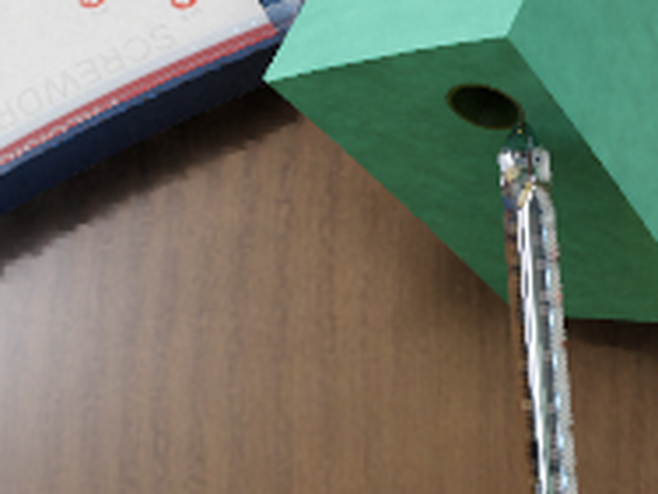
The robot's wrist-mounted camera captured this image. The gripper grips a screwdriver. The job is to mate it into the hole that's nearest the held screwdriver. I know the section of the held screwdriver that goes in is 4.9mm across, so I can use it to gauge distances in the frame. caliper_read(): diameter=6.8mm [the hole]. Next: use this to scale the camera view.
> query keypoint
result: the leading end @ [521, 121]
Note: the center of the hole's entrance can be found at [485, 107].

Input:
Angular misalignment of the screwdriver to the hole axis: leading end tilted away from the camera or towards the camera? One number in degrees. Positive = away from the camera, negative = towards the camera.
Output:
-5
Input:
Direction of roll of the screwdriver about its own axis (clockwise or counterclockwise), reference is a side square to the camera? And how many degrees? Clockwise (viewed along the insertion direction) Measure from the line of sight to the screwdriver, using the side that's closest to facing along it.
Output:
Hard to tell from this view: somewhere between 5° counterclockwise and 36° counterclockwise. A closer look or another angle would help.
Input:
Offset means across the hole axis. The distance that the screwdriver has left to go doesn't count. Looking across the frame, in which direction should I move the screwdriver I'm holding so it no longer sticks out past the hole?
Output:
To the left.
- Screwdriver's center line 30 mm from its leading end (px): [545, 418]
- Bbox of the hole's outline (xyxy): [451, 86, 519, 127]
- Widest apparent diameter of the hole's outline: 71 px
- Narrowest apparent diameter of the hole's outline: 36 px
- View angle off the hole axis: 57°
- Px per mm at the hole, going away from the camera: 5.4
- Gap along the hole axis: 0.001 m
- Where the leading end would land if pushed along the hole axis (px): [523, 117]
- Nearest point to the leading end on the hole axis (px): [483, 111]
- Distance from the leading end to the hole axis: 0.004 m
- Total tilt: 24°
